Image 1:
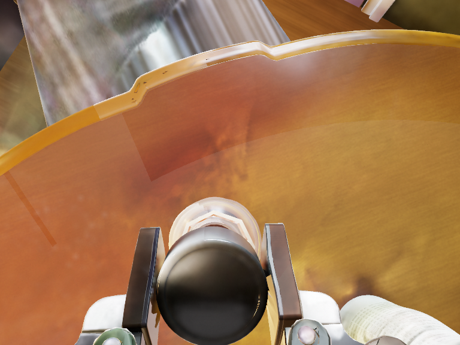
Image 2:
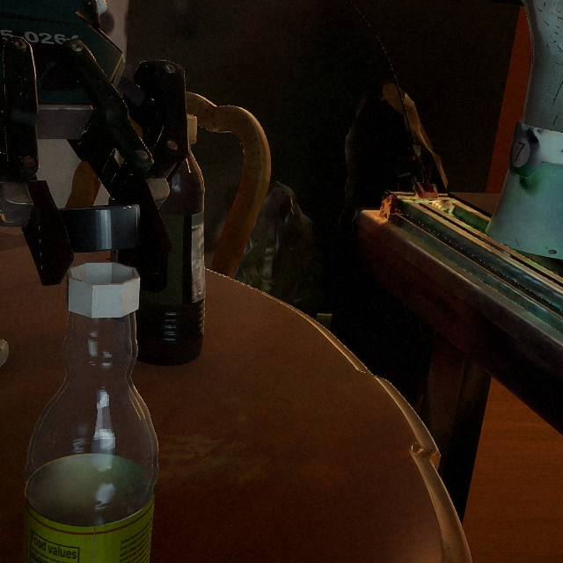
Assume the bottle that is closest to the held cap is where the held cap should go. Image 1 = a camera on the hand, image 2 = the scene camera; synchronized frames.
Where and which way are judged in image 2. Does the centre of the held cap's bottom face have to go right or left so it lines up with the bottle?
right
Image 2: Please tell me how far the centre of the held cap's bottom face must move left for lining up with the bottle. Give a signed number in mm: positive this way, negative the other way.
-2.4
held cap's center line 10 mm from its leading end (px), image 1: (212, 284)
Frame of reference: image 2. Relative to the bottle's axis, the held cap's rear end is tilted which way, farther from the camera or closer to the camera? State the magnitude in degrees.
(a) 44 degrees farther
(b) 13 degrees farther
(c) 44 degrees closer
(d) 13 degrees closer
b
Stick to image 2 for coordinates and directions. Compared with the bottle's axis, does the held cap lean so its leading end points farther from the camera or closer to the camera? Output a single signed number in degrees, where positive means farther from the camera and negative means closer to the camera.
-13
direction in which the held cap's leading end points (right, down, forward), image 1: [-0.06, -0.11, 0.99]
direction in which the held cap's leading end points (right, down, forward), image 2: [0.06, 0.99, 0.12]
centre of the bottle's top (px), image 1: (215, 249)
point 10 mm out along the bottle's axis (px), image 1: (215, 251)
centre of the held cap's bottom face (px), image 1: (211, 273)
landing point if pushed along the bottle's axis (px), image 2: (97, 266)
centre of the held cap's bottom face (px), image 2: (98, 248)
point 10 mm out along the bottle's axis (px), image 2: (104, 249)
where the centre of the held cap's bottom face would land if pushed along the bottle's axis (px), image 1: (211, 271)
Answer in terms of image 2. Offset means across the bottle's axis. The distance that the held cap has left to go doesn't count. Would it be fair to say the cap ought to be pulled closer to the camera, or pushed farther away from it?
pulled
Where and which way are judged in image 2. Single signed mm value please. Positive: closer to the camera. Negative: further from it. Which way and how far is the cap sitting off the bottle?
-7.8
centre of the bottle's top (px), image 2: (103, 272)
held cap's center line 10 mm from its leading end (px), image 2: (96, 224)
